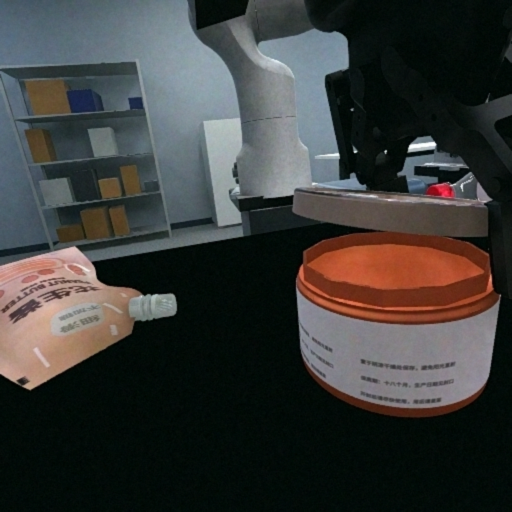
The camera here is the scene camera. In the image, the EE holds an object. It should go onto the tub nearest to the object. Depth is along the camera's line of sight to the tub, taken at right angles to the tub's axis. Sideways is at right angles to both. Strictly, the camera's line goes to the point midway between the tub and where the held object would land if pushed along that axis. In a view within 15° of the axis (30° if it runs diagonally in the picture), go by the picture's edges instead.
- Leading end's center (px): [385, 218]
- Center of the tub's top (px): [387, 253]
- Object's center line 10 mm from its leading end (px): [389, 196]
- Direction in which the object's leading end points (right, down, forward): [-0.07, 0.97, 0.25]
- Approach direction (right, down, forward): [0.10, 0.95, 0.31]
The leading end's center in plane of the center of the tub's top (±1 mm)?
No
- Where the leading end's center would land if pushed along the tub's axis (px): [384, 248]
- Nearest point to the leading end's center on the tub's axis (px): [388, 221]
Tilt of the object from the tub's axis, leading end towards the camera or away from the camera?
Towards
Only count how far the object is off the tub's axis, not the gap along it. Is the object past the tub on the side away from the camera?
Yes
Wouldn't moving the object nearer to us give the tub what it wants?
Yes
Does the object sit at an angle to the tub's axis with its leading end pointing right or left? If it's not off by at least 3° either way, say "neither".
Left
